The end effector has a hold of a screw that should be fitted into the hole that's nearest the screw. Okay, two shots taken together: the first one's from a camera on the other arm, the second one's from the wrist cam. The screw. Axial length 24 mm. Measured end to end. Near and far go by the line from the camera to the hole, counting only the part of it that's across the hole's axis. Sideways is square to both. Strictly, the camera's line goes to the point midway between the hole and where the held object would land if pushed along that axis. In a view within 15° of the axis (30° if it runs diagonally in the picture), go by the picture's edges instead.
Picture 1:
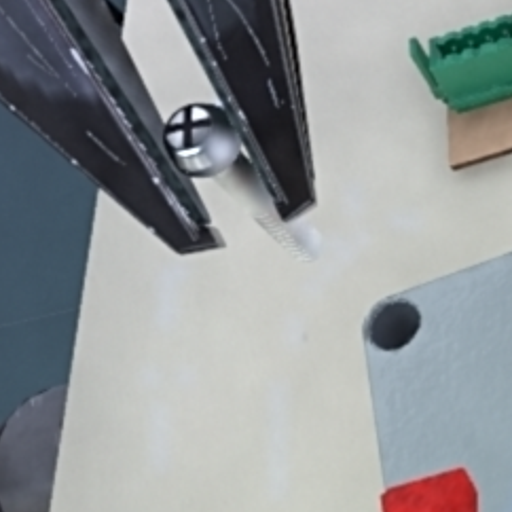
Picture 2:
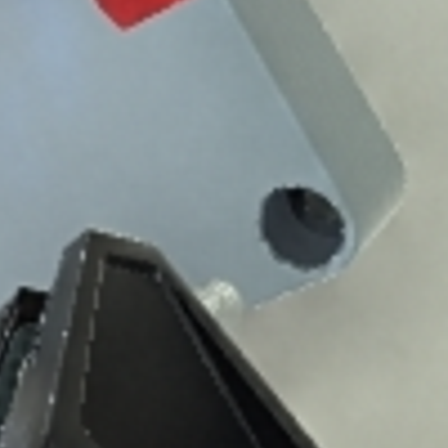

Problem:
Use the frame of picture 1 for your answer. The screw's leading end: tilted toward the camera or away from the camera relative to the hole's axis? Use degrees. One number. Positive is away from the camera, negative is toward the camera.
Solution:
+9.2

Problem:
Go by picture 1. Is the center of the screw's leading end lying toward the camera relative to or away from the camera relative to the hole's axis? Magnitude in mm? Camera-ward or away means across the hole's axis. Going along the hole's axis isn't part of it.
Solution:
0.5 mm toward
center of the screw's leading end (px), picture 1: x=311, y=249
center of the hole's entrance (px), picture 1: x=394, y=324
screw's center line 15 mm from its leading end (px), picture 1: x=242, y=180
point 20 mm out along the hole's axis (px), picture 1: x=311, y=249
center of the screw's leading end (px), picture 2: x=225, y=302
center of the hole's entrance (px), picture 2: x=300, y=228
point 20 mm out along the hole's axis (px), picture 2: x=232, y=304
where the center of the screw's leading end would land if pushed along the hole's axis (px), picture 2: x=295, y=224
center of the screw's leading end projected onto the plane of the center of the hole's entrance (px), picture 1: x=395, y=326
